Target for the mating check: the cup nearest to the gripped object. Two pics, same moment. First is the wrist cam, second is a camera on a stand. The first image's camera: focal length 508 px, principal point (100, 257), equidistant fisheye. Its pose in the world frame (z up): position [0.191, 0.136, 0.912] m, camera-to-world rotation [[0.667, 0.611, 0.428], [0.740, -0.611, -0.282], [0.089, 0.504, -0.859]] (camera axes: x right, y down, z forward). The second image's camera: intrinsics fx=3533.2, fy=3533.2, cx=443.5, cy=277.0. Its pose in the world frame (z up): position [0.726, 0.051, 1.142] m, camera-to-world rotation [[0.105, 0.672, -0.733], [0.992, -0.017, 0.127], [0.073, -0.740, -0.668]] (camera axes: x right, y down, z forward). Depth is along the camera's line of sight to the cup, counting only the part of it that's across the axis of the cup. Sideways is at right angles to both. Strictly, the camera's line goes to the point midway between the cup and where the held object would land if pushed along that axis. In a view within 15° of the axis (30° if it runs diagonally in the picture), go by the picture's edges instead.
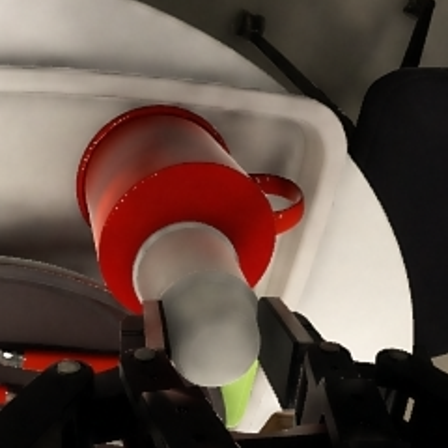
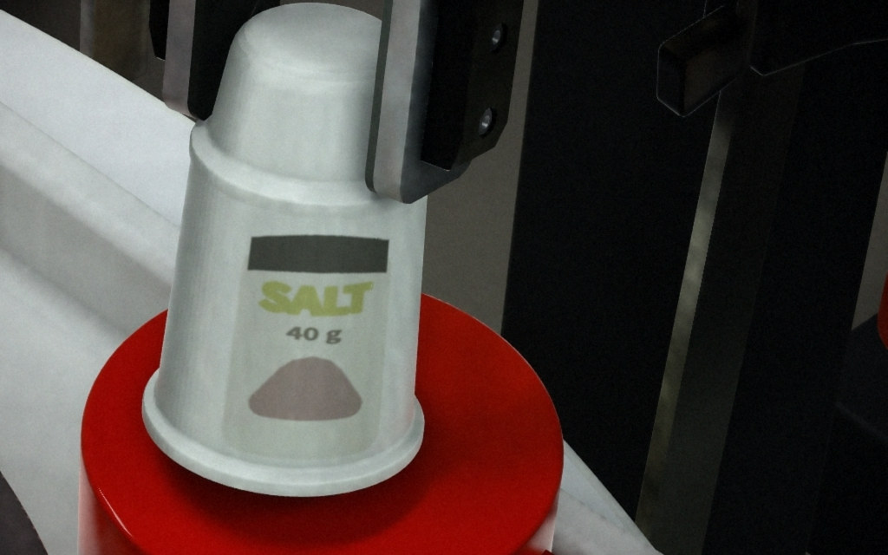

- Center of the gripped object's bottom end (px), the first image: (186, 273)
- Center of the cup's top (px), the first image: (191, 250)
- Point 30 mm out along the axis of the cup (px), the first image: (209, 288)
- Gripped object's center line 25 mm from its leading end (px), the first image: (195, 295)
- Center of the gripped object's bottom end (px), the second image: (282, 421)
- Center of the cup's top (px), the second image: (323, 433)
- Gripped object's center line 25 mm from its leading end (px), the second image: (296, 289)
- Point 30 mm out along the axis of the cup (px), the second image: (333, 301)
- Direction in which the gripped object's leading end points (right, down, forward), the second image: [-0.11, 0.87, 0.48]
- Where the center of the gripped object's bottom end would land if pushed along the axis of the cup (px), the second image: (281, 449)
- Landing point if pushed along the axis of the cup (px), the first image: (182, 265)
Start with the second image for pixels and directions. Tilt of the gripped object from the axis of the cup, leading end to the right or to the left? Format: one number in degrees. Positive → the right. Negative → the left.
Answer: -2.2
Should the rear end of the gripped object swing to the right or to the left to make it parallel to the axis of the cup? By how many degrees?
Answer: 2.2° left
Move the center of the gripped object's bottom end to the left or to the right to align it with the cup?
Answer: Right
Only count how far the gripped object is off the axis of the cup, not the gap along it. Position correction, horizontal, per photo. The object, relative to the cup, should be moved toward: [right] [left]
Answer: Right
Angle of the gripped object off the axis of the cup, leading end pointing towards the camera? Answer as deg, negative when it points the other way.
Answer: +13.2
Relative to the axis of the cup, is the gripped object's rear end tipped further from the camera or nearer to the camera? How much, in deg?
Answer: 13.2° further
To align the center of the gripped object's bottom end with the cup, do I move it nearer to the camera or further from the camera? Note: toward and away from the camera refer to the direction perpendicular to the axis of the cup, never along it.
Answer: Further
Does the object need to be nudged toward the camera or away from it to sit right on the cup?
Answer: Away from it
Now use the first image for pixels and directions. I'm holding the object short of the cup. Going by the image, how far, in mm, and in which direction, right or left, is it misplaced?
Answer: 6.1 mm, left
